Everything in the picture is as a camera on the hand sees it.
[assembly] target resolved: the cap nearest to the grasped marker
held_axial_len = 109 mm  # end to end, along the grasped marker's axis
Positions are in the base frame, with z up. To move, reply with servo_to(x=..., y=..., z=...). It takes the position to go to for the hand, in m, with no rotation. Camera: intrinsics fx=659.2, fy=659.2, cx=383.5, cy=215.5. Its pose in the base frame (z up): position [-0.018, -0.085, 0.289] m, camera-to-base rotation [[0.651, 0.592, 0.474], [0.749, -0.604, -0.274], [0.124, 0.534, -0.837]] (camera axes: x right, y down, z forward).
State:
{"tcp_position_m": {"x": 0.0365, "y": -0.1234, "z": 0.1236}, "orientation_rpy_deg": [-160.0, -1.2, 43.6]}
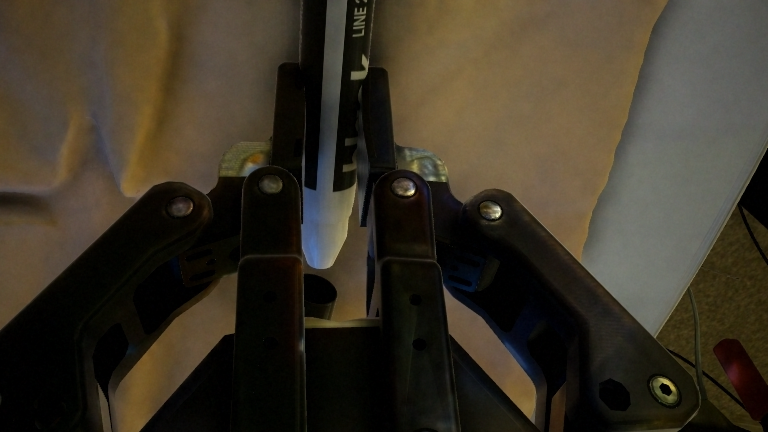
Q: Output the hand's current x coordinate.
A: 0.0365 m

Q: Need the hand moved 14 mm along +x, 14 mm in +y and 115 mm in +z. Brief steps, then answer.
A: Now at {"x": 0.0365, "y": -0.1234, "z": 0.1236}
Move by {"x": 0.0140, "y": 0.0140, "z": 0.1150}
x: 0.0365 + 0.0140 = 0.0505
y: -0.1234 + 0.0140 = -0.1094
z: 0.1236 + 0.1150 = 0.2386
Answer: servo_to(x=0.0505, y=-0.1094, z=0.2386)

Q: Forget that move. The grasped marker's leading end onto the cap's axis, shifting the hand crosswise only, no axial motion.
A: servo_to(x=0.0386, y=-0.1222, z=0.1179)
